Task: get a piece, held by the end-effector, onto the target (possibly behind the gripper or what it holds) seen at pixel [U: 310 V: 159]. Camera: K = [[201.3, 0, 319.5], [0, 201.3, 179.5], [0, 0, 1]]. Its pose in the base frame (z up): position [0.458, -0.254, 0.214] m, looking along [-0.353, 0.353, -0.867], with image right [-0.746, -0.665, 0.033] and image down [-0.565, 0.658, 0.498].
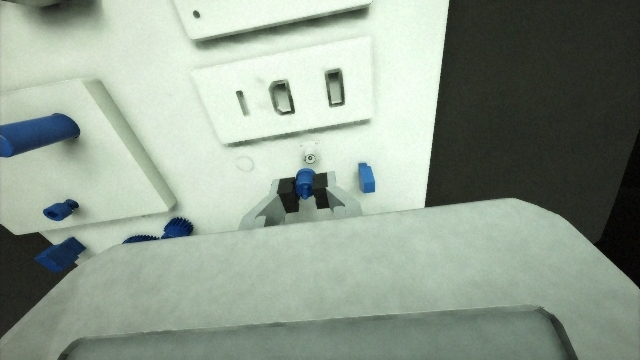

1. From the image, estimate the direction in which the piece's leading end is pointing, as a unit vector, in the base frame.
[0.08, -0.12, -0.99]

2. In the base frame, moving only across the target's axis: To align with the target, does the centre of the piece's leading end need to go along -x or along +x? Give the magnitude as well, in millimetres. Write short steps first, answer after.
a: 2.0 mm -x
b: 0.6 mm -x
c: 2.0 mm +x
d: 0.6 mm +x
Move right ≈ 2.3 mm, along [-0.79, -0.62, 0.00]
Move to the far side ≈ -6.1 mm, along [-0.62, 0.79, 0.00]
x: 2.3 × -0.79 + -6.1 × -0.62 = 2.0 mm
Answer: c

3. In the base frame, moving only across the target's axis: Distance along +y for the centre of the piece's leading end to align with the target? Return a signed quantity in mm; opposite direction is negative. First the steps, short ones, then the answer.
Move right ≈ 2.3 mm, along [-0.79, -0.62, 0.00]
Move to the far side ≈ -6.1 mm, along [-0.62, 0.79, 0.00]
y: 2.3 × -0.62 + -6.1 × 0.79 = -6.2 mm
Answer: -6.2

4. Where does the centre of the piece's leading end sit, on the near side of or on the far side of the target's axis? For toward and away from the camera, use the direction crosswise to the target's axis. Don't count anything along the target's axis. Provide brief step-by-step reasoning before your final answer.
Leading end at (306, 176), target at (310, 159)
Gap along the axis ≈ 15.8 mm
Pushed straight on, it lands at (306, 166)
Its miss has a component of 7.2 px to the far side
Scale that way ≈ 1.18 px/mm
Offset = 7.2 / 1.18 = 6.1 mm
Answer: Far side

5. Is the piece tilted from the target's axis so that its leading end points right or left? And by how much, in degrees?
1° right

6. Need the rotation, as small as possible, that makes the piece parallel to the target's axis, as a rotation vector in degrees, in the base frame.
[7, 5, 0]

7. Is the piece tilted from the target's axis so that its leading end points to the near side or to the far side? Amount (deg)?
8° to the near side

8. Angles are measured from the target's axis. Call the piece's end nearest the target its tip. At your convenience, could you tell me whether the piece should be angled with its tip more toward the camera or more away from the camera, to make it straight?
Away
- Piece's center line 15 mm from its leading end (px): (305, 190)
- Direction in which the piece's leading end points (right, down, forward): [-0.01, -0.62, 0.78]
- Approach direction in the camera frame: [-0.03, -0.50, 0.87]
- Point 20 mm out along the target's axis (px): (309, 171)
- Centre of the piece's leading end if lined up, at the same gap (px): (310, 168)
